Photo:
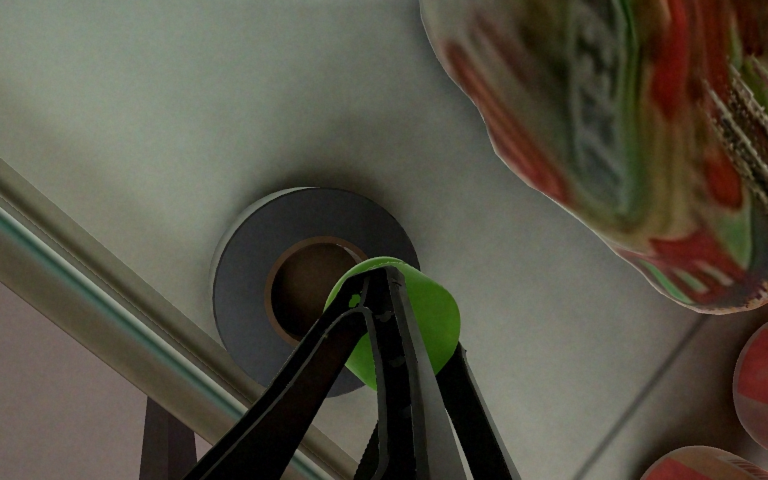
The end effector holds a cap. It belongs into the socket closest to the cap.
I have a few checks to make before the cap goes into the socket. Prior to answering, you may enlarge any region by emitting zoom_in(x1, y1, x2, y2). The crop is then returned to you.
zoom_in(270, 160, 520, 410)
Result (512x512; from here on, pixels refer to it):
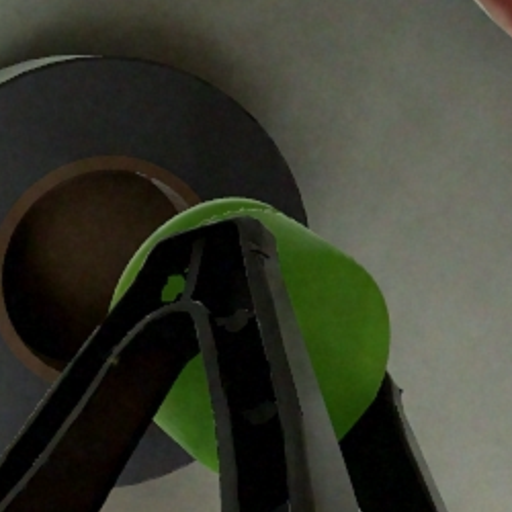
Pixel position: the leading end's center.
(210, 308)
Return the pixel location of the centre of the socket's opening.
(109, 275)
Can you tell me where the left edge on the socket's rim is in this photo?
(1, 281)
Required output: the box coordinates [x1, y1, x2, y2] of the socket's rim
[2, 169, 210, 381]
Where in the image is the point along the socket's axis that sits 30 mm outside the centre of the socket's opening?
(163, 313)
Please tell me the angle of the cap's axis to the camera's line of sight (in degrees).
41
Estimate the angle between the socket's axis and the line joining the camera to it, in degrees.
16
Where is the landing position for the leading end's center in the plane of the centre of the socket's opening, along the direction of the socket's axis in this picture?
(138, 264)
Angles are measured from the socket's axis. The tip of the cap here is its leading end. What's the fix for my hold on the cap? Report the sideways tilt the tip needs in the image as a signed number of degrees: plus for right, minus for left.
14°
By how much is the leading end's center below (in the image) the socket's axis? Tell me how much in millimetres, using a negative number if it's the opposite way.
-2
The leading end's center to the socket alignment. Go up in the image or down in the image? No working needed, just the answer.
Down
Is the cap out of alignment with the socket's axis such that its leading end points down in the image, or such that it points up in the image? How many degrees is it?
14 degrees up
